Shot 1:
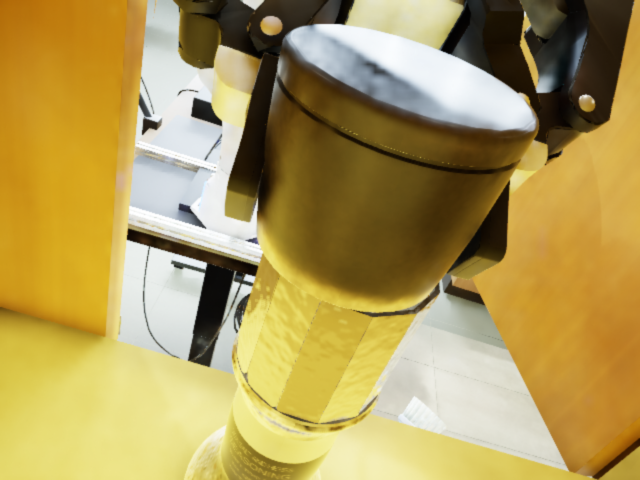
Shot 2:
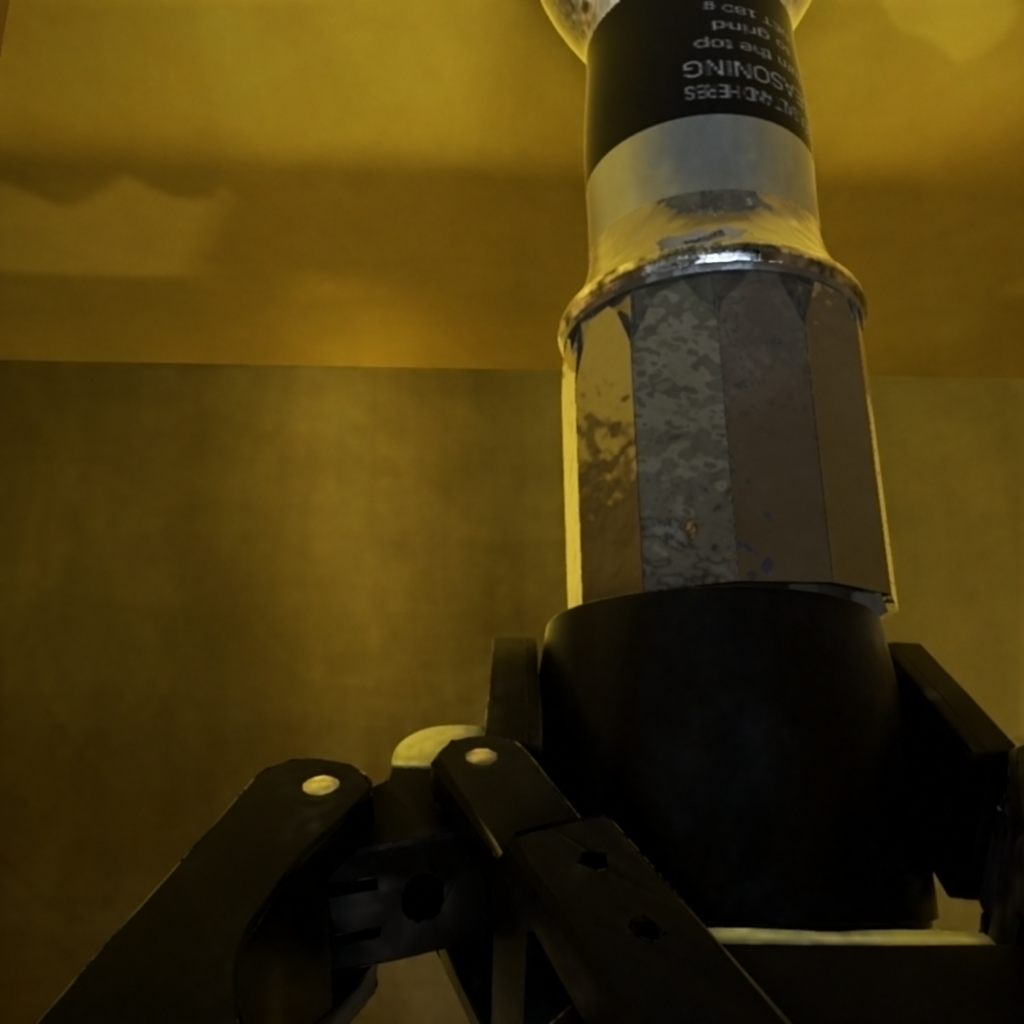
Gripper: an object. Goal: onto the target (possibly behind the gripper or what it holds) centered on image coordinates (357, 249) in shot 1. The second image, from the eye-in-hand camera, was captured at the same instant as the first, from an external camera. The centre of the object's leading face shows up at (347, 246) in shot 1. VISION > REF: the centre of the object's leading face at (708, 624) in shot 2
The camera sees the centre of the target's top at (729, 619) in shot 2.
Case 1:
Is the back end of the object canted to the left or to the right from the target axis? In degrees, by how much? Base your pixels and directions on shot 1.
Left, 1°
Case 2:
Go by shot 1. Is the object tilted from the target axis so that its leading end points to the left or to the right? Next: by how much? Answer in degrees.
Right, 1°
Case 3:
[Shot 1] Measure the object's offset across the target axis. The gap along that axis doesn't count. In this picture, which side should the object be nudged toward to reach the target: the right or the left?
It should be nudged toward the right.
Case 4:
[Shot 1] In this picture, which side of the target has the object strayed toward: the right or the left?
It has strayed toward the left.
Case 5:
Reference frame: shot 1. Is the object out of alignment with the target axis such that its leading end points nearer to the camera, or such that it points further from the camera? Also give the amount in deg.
0°
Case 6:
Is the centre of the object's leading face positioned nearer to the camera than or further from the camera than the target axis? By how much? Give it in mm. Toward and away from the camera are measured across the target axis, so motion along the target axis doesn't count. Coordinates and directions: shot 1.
Nearer, 1.5 mm
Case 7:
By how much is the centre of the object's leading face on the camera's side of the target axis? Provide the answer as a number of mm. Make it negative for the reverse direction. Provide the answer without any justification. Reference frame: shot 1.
1.5
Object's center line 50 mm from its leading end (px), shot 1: (415, 71)
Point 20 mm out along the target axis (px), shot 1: (383, 190)
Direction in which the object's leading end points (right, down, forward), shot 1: [-0.27, 0.77, 0.58]
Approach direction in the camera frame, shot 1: [-0.29, 0.76, 0.58]
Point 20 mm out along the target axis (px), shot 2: (739, 750)
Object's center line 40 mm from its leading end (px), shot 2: (722, 897)
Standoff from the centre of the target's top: 0.6 mm
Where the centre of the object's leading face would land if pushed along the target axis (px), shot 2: (708, 620)
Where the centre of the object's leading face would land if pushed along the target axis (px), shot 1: (346, 248)
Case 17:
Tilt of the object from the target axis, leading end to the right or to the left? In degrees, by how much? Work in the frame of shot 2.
Right, 1°
